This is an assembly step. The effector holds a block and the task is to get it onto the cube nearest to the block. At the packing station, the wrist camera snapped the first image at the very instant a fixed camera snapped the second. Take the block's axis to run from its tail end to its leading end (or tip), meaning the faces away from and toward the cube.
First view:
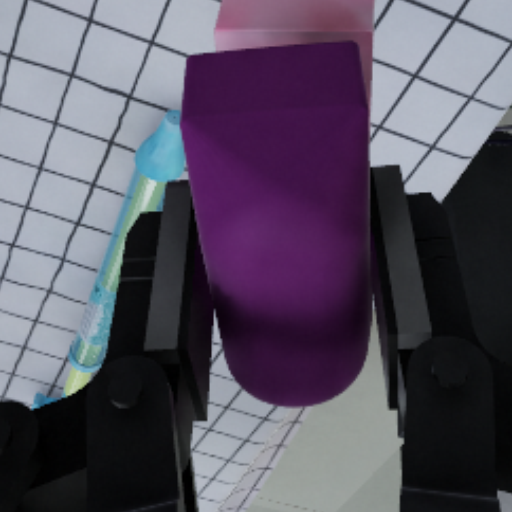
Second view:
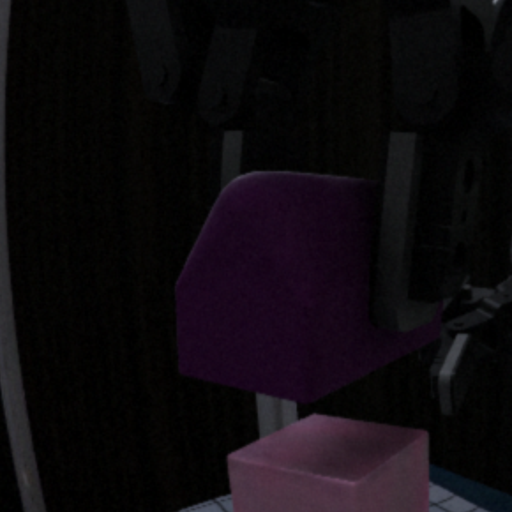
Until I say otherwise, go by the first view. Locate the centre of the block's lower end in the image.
[284, 164]
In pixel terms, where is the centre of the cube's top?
[294, 95]
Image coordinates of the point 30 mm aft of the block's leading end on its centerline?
[288, 292]
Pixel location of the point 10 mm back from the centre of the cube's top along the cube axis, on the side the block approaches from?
[291, 127]
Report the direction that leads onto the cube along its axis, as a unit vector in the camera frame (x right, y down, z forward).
[0.08, -0.64, 0.76]
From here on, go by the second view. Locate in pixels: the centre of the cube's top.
[330, 441]
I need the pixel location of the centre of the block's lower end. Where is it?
[324, 352]
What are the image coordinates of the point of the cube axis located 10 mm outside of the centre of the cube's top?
[329, 399]
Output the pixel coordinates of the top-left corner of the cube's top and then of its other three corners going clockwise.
[223, 455], [312, 411], [430, 428], [356, 482]
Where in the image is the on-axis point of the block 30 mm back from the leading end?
[331, 214]
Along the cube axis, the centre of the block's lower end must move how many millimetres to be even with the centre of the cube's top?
20.6 mm
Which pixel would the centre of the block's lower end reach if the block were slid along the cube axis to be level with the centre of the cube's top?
[328, 441]
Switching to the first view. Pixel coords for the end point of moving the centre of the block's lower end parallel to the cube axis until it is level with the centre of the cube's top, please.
[292, 96]
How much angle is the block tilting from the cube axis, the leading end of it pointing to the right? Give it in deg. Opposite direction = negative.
-6
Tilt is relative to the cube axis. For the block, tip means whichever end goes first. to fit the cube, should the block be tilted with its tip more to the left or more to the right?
right
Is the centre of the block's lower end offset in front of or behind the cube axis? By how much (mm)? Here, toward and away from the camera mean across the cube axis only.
behind, 0.3 mm
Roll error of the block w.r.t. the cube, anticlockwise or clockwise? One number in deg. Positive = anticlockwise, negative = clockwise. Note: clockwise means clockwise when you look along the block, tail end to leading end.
2
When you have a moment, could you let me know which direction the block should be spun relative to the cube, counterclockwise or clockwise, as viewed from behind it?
Clockwise
